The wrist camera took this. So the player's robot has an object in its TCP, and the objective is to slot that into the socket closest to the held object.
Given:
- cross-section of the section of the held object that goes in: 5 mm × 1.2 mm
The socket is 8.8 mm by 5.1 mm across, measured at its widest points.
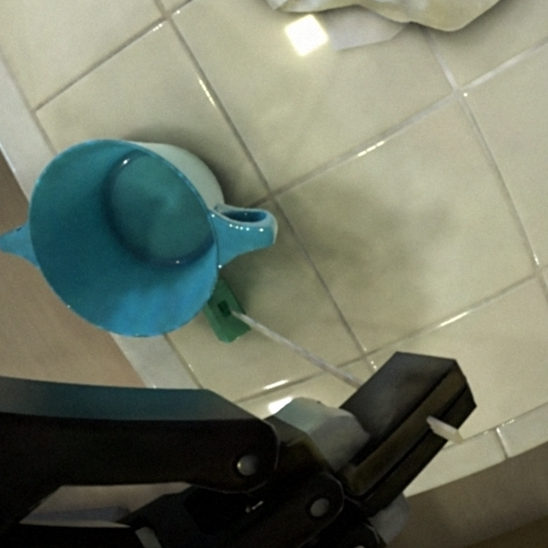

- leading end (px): [231, 310]
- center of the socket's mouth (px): [224, 308]
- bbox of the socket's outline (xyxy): [216, 299, 232, 318]
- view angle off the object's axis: 18 degrees
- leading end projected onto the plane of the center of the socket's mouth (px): [227, 310]
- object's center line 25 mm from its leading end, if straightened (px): [250, 313]
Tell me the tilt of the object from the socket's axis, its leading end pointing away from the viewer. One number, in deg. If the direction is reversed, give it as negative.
5
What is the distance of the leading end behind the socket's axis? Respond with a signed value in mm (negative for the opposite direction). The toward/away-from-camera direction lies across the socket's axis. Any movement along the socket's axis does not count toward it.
1.7
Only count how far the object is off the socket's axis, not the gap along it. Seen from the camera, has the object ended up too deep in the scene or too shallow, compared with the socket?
Too deep
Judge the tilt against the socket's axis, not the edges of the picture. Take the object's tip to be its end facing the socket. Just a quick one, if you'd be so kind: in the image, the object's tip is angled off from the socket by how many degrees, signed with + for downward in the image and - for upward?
-7°
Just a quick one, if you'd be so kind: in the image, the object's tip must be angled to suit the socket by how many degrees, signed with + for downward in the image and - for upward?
+7°
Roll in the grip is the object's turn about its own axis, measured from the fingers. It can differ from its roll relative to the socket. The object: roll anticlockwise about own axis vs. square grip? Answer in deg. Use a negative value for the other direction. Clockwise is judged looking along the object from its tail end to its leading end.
2
